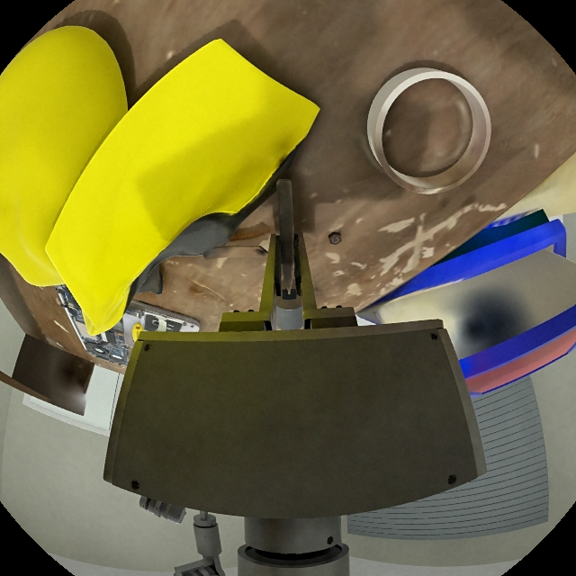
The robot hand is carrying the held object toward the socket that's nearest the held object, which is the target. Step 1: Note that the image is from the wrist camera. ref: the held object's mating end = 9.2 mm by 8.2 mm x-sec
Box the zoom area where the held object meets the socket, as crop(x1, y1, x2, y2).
crop(250, 240, 350, 340)
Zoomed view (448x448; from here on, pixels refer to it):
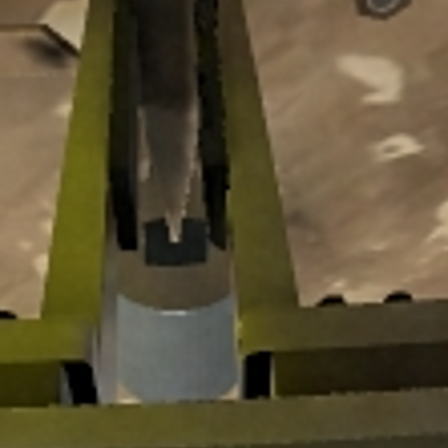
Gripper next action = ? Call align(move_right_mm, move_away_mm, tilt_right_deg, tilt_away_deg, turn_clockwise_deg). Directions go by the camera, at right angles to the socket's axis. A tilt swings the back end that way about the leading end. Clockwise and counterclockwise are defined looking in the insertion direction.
align(-0.6, 0.4, 1, -9, -12)
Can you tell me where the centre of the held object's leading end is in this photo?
[178, 228]
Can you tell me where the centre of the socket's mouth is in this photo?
[176, 240]
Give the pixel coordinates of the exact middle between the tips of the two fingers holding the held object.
[167, 14]
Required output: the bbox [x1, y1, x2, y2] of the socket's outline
[142, 216, 210, 266]
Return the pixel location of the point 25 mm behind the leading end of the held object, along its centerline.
[173, 137]
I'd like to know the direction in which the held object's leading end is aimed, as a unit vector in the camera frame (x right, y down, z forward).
[0.04, 0.71, 0.70]
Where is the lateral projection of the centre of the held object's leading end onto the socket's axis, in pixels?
[175, 226]
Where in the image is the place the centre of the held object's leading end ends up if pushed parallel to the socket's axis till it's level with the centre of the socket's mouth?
[179, 242]
